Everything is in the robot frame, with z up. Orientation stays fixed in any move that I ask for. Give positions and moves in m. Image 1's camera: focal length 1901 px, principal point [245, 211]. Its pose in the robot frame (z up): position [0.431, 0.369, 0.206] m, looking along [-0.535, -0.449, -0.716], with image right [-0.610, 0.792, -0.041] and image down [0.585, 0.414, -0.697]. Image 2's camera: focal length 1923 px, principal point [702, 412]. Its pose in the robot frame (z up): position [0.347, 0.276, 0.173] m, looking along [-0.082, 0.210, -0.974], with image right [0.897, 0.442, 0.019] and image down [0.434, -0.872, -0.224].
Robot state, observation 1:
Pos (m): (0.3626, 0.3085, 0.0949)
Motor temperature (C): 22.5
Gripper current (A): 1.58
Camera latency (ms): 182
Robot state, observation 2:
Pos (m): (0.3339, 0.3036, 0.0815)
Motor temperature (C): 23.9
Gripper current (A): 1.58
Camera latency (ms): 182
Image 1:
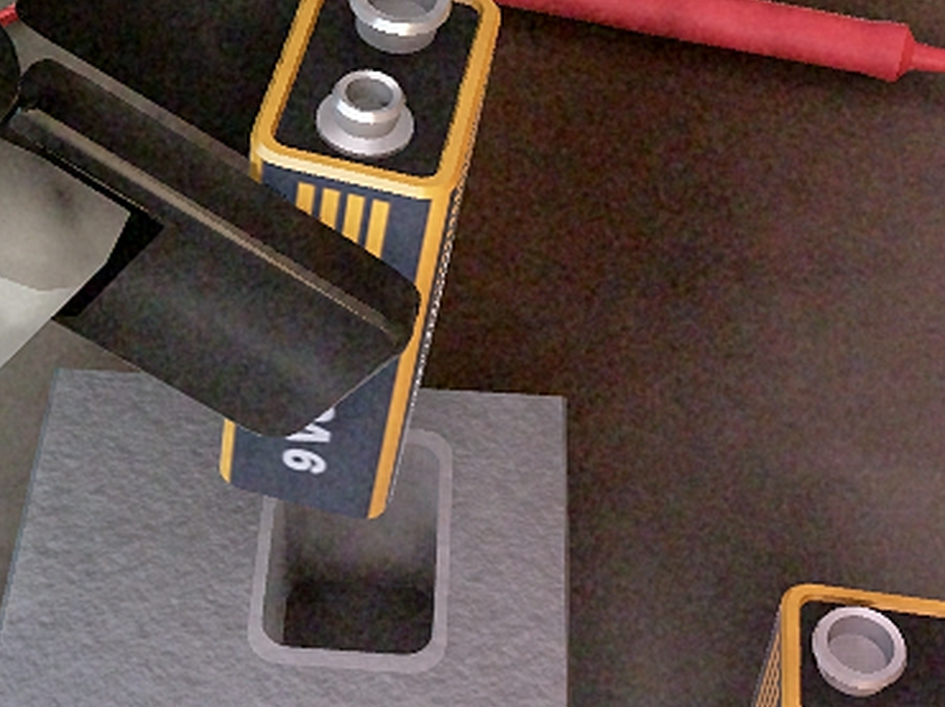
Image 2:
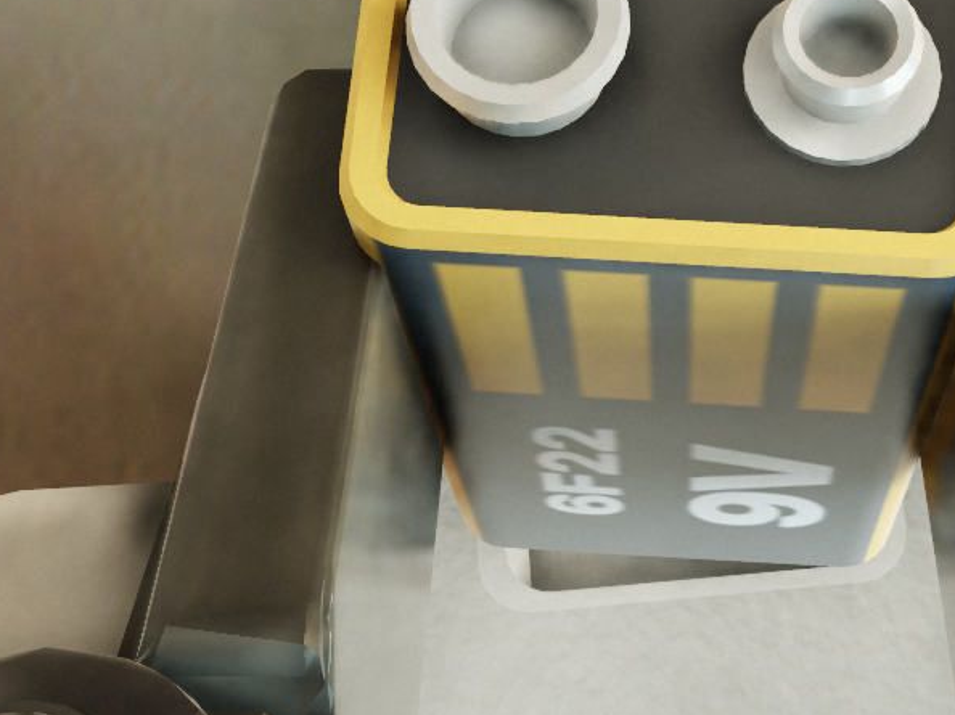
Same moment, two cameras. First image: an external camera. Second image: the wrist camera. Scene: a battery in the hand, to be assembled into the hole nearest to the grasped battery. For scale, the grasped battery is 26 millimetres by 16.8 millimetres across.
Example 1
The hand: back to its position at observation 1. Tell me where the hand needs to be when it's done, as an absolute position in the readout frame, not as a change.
(0.3626, 0.3085, 0.0949)
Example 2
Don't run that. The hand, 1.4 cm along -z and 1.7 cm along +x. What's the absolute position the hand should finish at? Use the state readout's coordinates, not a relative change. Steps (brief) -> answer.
Now at (0.3339, 0.3036, 0.0815)
Move by (0.0170, 0.0000, -0.0140)
x: 0.3339 + 0.0170 = 0.3509
y: 0.3036 + 0.0000 = 0.3036
z: 0.0815 - 0.0140 = 0.0675
=> (0.3509, 0.3036, 0.0675)
